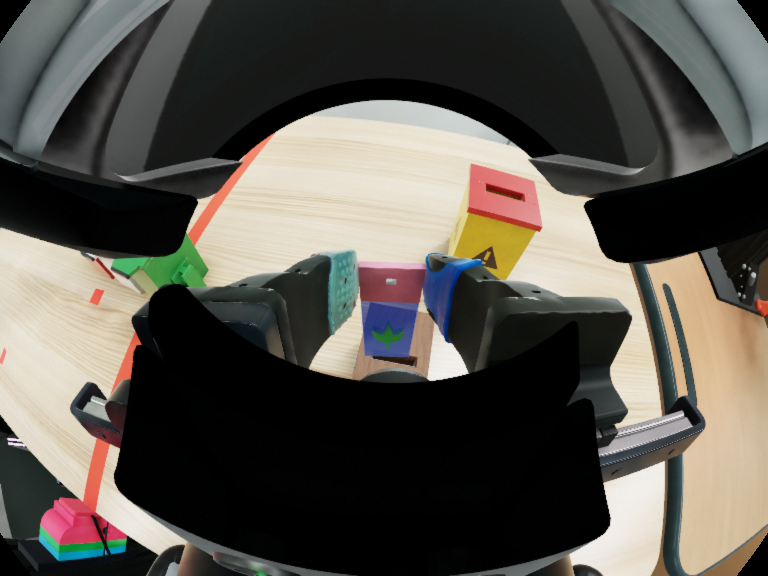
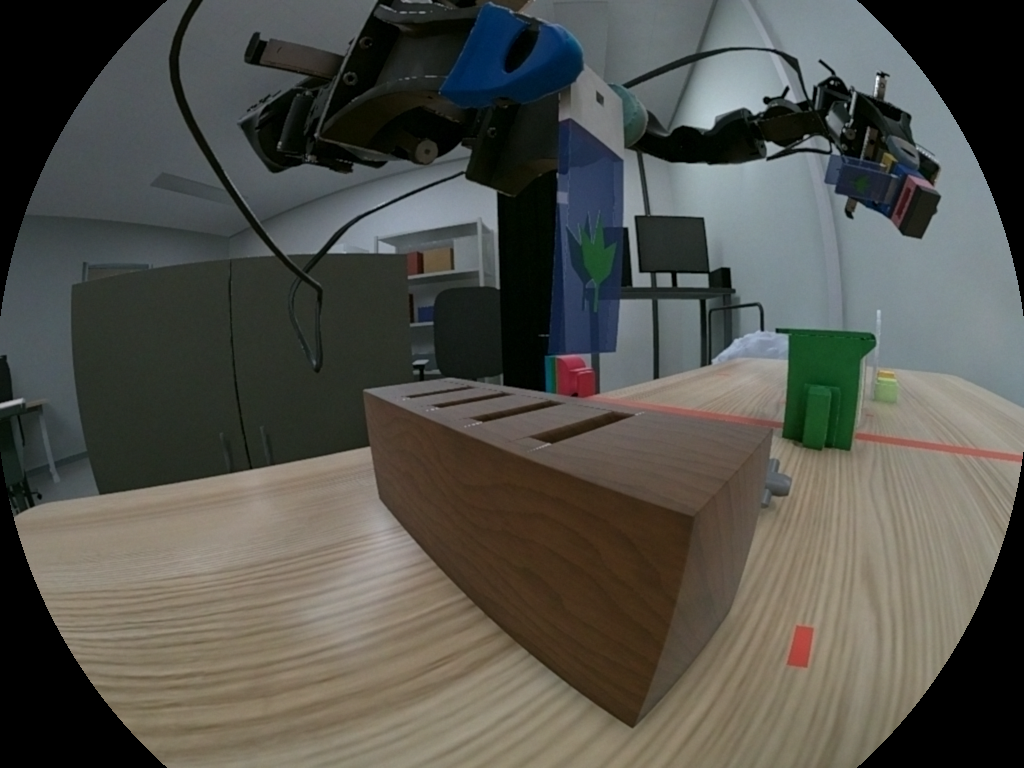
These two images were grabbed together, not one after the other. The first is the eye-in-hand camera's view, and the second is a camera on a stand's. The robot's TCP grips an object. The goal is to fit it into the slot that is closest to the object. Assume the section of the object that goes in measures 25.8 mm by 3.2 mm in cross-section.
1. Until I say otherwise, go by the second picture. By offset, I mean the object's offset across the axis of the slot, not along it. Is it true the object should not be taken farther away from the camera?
Yes
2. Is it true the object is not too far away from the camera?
No
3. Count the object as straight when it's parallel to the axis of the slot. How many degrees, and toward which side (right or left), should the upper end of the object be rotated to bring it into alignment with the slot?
6° to the left
